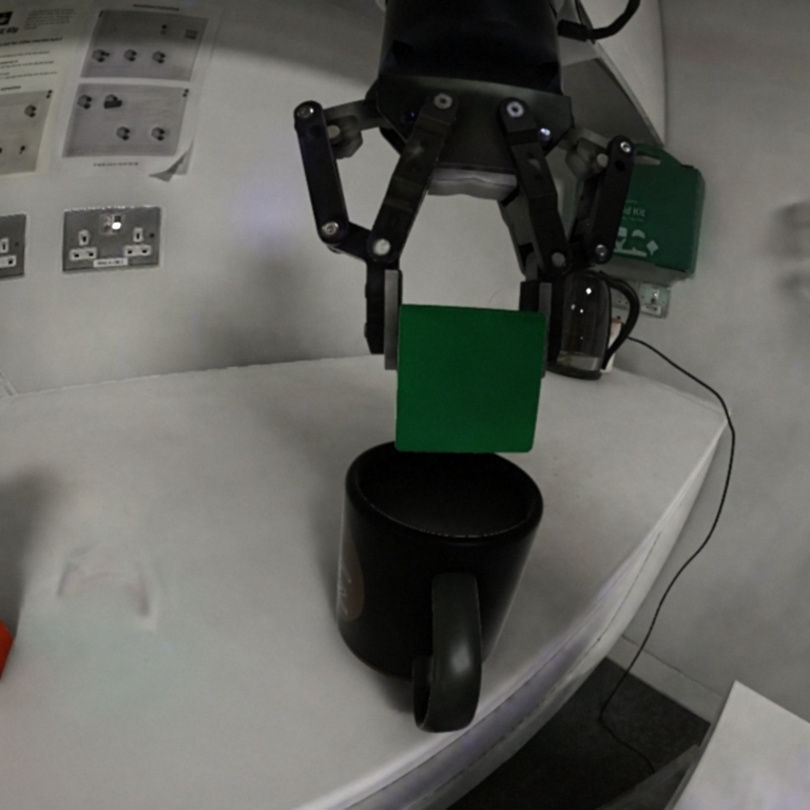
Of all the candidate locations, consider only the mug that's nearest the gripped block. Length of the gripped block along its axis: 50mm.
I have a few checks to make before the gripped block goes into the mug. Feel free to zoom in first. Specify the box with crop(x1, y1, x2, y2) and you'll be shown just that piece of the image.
crop(210, 250, 560, 600)
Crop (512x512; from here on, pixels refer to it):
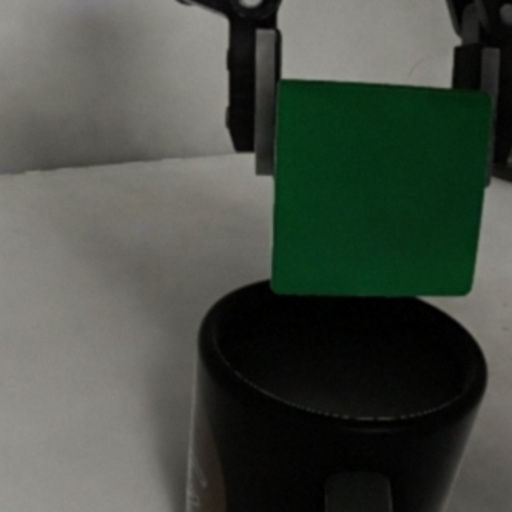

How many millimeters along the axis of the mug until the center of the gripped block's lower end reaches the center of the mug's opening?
22.8 mm

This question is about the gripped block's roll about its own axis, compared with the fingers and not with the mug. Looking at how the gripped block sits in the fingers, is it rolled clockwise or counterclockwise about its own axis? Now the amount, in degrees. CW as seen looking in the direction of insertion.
1° counterclockwise

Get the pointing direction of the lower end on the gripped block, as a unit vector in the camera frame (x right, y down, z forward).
[-0.04, 0.97, 0.25]

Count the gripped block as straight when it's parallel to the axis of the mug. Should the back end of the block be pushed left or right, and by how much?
Right, 5°

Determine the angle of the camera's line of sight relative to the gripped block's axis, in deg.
72

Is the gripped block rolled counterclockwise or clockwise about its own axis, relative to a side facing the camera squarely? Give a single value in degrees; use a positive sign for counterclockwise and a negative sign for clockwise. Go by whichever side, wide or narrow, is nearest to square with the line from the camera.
10

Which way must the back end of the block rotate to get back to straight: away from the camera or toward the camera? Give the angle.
Toward the camera, 4°

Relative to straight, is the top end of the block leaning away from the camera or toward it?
It leans 4 degrees away from the camera.

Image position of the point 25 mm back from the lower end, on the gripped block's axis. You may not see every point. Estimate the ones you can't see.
(366, 176)

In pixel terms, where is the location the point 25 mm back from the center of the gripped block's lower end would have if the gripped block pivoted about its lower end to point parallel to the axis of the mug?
(374, 178)

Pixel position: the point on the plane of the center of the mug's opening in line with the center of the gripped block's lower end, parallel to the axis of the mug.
(346, 336)

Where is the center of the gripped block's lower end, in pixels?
(359, 265)
